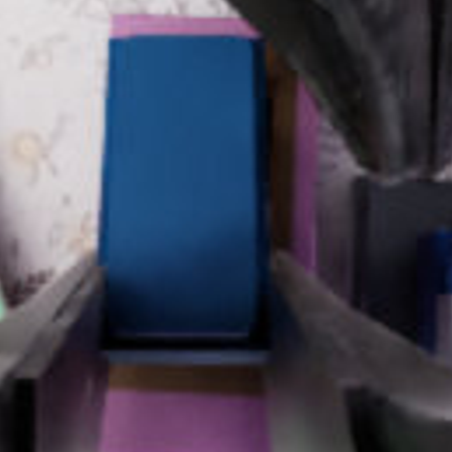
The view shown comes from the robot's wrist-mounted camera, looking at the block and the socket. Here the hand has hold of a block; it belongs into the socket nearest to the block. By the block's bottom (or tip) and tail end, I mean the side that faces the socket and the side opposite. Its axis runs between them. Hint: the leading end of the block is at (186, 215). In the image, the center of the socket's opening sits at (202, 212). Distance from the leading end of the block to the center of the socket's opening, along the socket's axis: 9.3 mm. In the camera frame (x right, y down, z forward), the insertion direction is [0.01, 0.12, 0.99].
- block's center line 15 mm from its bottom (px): (184, 191)
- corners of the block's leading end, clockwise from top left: (119, 84), (258, 84), (263, 365), (106, 363)
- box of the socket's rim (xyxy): [120, 71, 280, 360]
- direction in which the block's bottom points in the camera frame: [0.02, 0.29, 0.96]
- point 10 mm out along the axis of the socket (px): (202, 205)
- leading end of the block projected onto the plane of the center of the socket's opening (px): (187, 221)
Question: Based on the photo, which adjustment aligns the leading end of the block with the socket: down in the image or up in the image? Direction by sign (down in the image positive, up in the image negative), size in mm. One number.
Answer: -2
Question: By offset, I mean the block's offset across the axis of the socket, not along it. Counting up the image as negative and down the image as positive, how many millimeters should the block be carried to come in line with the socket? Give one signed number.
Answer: -2 mm
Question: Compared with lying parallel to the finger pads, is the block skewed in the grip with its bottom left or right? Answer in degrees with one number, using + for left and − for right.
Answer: -2
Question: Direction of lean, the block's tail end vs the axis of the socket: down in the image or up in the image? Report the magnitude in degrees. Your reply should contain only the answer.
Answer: 10° up
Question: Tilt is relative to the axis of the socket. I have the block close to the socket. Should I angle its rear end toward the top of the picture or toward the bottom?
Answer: Bottom
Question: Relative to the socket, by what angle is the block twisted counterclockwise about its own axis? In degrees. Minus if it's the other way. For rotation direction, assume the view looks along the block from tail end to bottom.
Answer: 2
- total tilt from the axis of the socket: 10°
